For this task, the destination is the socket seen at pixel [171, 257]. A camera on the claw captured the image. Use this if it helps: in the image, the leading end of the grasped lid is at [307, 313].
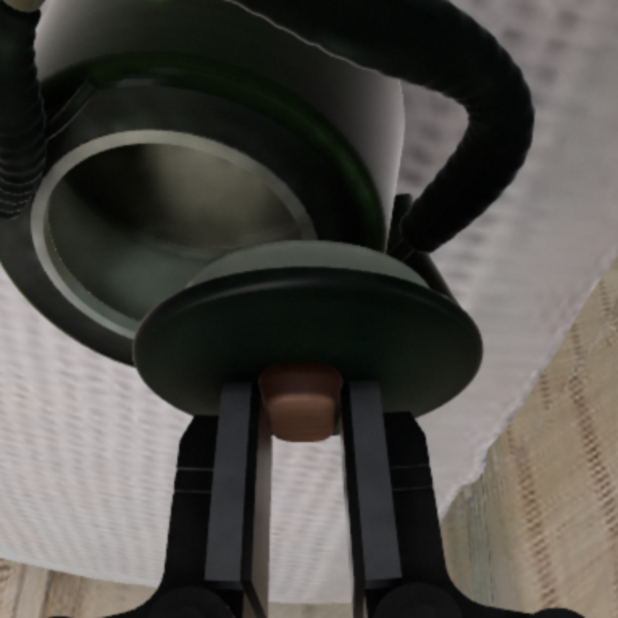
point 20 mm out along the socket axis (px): [151, 334]
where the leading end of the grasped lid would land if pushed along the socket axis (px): [309, 270]
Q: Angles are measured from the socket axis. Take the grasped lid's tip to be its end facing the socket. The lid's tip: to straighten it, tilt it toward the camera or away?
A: Away, by 10°.
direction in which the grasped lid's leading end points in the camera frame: [-0.05, -0.76, 0.65]
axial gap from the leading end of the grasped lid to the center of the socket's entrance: 12 mm
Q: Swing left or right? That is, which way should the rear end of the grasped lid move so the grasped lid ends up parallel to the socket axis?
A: left
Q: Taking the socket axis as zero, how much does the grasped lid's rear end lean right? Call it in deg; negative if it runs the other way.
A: 4
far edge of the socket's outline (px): [167, 342]
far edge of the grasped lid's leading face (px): [288, 368]
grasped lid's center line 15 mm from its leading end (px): [308, 386]
